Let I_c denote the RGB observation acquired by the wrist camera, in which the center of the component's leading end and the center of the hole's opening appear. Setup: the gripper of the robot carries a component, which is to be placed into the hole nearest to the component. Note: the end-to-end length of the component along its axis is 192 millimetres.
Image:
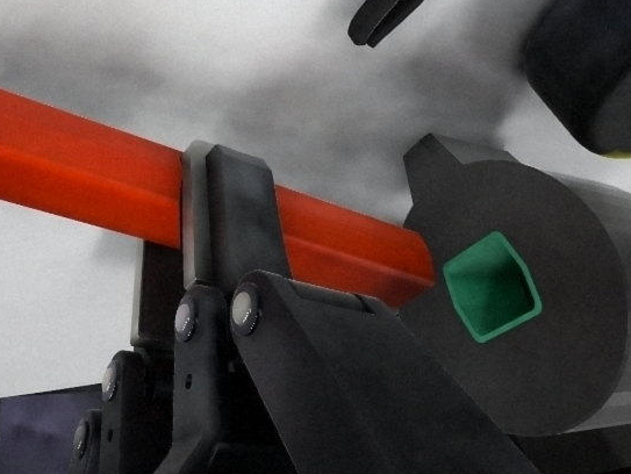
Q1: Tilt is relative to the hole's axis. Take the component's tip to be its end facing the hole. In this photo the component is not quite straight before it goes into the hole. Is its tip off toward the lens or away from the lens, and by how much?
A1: Toward the lens, 3°
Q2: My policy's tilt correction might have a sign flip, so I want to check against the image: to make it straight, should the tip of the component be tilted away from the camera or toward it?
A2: The tip should be tilted away from the camera.
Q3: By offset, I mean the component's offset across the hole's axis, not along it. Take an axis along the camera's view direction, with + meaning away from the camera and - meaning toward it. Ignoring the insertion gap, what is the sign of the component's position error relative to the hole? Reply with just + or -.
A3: +
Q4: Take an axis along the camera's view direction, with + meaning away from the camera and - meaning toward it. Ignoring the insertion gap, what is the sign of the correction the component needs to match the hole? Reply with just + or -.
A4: -
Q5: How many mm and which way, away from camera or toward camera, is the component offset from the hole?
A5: 13.6 mm away from the camera.
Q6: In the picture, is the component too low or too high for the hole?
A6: It's too high in the picture.
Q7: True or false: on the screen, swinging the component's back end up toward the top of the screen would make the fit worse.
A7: True
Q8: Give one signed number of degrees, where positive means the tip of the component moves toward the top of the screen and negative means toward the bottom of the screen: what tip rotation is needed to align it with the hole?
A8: 10
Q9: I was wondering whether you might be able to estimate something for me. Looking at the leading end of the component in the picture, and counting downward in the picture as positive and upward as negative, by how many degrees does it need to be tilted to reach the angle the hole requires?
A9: -10°
